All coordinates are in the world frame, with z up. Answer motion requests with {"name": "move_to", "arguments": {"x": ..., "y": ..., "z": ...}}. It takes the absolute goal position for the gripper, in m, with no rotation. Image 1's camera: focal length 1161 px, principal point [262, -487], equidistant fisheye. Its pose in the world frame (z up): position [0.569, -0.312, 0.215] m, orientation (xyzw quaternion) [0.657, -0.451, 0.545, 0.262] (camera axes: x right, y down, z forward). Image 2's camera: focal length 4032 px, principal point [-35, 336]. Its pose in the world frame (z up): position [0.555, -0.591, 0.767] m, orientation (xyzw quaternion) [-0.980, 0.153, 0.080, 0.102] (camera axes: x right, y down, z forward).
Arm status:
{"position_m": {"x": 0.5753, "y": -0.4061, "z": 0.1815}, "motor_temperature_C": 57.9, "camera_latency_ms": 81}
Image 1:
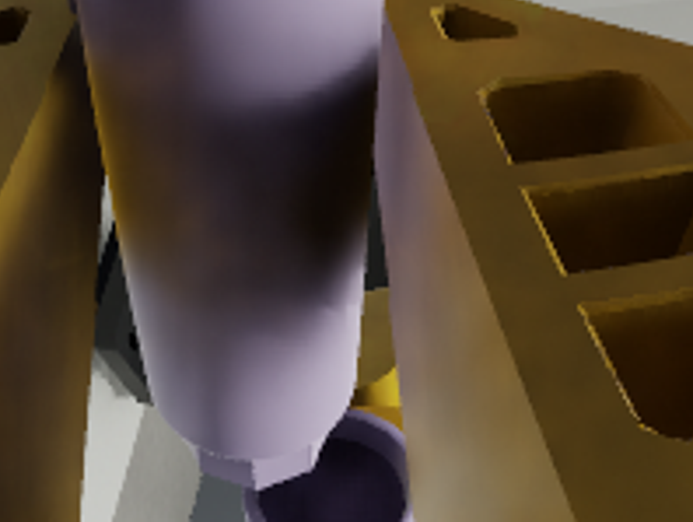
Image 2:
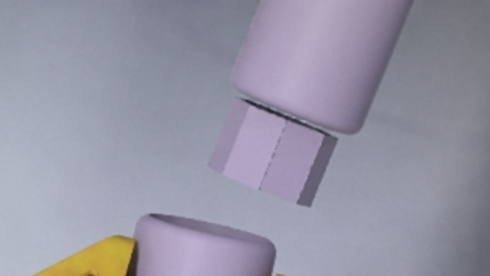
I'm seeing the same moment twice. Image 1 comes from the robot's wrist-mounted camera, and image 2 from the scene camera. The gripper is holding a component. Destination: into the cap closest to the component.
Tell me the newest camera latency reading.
81 ms
